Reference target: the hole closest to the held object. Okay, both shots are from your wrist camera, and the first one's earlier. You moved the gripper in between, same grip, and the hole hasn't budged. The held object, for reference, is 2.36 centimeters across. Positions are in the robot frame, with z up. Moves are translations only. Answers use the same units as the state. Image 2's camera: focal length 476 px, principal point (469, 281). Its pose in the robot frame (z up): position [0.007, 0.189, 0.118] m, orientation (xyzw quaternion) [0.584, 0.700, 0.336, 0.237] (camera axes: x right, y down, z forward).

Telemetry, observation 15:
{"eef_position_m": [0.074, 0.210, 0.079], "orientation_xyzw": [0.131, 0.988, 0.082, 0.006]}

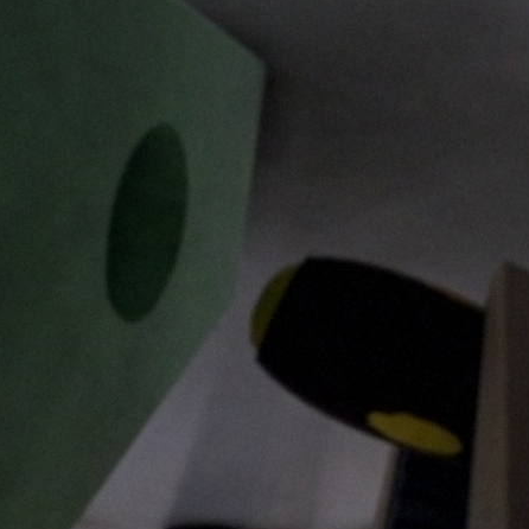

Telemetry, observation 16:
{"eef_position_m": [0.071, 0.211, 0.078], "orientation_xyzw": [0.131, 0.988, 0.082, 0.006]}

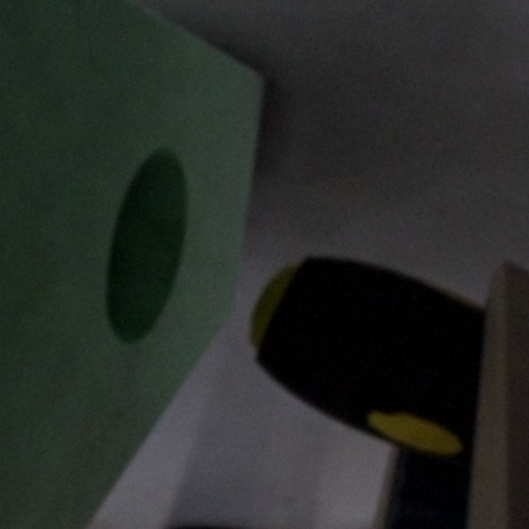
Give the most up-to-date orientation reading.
[0.131, 0.988, 0.082, 0.006]
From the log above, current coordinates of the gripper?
[0.071, 0.211, 0.078]
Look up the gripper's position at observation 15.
[0.074, 0.210, 0.079]
